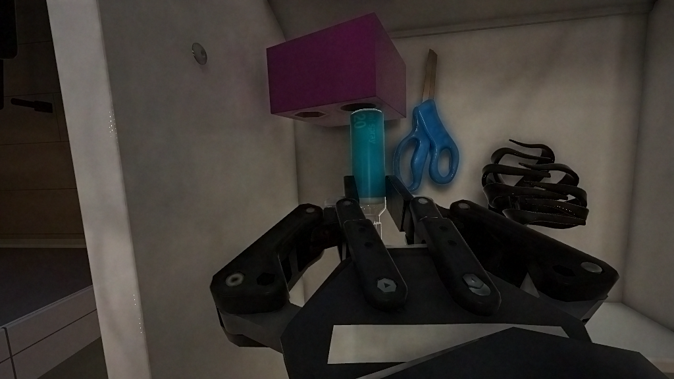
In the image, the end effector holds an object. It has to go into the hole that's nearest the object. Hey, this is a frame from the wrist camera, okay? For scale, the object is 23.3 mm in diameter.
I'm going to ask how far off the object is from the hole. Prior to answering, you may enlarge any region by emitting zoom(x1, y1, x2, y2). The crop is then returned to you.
zoom(280, 70, 450, 240)
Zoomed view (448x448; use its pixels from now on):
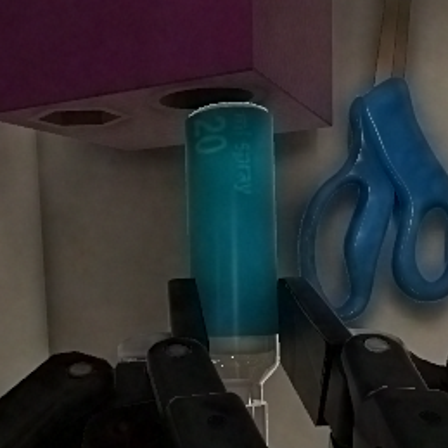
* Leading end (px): [227, 113]
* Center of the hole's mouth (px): [206, 99]
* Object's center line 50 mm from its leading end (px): [233, 300]
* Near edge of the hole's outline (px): [204, 87]
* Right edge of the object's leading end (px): [269, 110]
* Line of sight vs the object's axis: 72.1 degrees
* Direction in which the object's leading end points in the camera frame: [-0.03, -1.00, 0.01]
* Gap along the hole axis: 3.8 mm
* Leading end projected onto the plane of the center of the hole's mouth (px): [227, 98]
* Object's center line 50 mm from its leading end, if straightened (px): [232, 299]
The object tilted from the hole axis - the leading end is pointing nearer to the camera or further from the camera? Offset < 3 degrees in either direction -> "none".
Further
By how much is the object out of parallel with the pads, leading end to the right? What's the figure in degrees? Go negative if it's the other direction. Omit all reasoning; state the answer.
-0.5
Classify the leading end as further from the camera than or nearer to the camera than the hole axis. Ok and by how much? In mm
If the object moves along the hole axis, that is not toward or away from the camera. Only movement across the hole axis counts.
Further, 1.5 mm
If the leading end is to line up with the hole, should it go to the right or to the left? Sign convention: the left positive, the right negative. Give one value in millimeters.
5.7
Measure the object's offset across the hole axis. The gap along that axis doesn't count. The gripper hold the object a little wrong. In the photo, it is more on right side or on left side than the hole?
Right side
